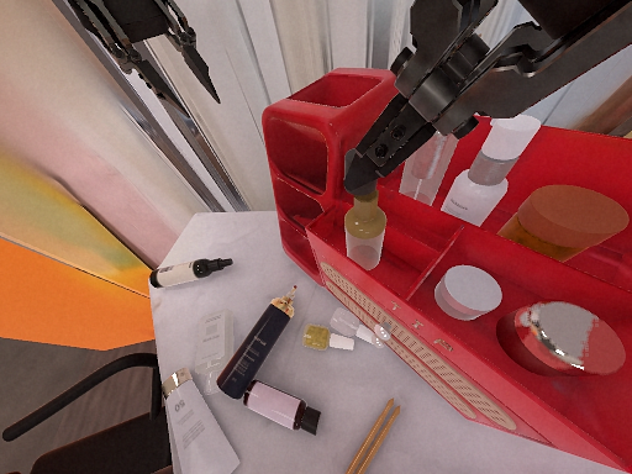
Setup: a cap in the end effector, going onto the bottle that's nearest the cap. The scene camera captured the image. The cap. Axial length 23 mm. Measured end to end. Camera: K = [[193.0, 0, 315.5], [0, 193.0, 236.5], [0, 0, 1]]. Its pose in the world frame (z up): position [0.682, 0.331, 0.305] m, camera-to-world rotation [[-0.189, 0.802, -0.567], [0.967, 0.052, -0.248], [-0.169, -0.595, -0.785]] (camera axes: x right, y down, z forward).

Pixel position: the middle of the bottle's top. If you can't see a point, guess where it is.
(366, 194)
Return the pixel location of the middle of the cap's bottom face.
(360, 186)
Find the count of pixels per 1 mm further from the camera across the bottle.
1.0
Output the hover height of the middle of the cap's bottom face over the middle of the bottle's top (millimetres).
4.5
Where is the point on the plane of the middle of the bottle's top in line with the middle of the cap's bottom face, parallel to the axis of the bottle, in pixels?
(359, 191)
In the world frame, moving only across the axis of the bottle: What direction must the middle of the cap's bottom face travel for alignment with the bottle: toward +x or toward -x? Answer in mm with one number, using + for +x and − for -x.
2.8
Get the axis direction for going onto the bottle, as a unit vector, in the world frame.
[0.00, 0.00, -1.00]
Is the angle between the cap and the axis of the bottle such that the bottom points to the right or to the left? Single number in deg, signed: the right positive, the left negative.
-4
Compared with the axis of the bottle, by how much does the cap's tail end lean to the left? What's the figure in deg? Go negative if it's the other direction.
-4
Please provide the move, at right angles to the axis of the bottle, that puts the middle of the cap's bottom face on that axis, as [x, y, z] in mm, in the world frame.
[2.8, 4.5, 0.0]
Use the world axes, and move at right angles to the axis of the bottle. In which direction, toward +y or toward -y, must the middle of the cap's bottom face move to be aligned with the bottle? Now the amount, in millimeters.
4.5 mm +y
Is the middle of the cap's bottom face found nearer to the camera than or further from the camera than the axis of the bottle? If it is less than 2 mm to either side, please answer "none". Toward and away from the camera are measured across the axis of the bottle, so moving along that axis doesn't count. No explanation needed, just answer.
Further
